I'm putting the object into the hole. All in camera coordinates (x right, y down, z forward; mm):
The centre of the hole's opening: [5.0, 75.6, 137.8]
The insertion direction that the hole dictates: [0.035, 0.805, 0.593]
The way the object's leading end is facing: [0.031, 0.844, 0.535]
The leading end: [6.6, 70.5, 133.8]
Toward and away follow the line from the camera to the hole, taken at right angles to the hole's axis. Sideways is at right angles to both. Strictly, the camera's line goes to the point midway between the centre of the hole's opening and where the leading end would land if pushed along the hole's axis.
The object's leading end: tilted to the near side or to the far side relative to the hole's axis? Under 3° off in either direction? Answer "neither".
Near side
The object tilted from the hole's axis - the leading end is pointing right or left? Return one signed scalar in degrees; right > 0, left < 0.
0
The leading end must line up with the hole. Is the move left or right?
Left
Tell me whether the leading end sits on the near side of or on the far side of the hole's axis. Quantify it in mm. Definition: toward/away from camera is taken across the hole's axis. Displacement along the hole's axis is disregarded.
0.2 mm to the near side
